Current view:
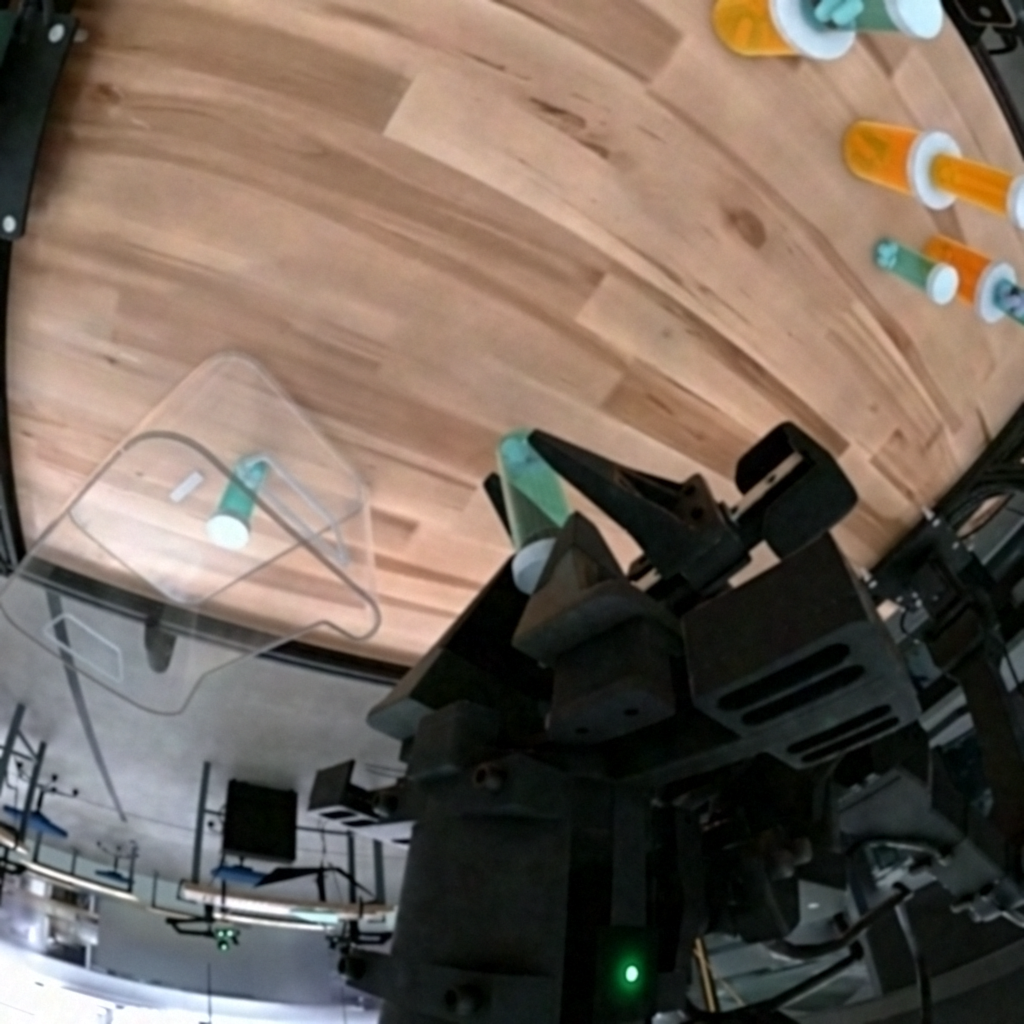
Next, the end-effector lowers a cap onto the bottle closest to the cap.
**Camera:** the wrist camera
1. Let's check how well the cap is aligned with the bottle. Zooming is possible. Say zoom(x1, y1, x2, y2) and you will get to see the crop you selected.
zoom(480, 490, 620, 630)
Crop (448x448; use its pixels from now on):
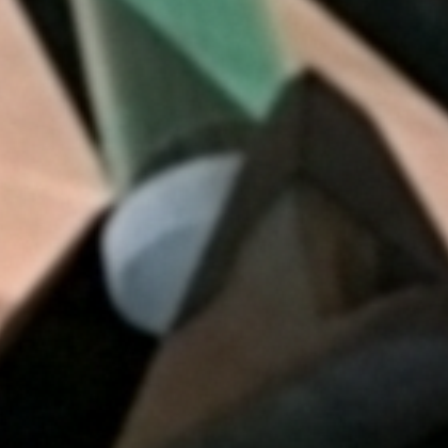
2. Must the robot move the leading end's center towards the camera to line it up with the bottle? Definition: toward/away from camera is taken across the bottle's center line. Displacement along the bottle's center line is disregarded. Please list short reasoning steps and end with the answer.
Leading end at (228, 226), bottle at (223, 192)
Gap along the axis ≈ 2.5 mm
Pushed straight on, it lands at (223, 209)
Its miss has a component of 15.7 px away from the camera
Scale that way ≈ 6.25 px/mm
Offset = 15.7 / 6.25 = 2.5 mm
=> Yes
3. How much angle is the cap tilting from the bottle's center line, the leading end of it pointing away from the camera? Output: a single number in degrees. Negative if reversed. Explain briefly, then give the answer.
If it were straight, the cap would be seen about 49° from end-on
It's seen about 57° from end-on
Its back end leans 57 - 49 = 8° away from the camera, so its leading end points towards the camera
=> -8
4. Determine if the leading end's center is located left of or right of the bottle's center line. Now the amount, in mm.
Left, 0.5 mm
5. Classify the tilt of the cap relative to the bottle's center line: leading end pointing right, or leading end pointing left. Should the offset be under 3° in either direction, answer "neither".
Right
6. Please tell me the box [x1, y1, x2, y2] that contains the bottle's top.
[118, 114, 327, 264]
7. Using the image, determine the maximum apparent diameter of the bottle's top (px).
214 px
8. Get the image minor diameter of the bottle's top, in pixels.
143 px
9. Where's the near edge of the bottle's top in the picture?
(204, 119)
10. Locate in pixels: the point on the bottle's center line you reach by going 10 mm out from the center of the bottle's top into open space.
(242, 263)
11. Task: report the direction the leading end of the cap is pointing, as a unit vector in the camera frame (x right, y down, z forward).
[-0.11, -0.77, 0.63]
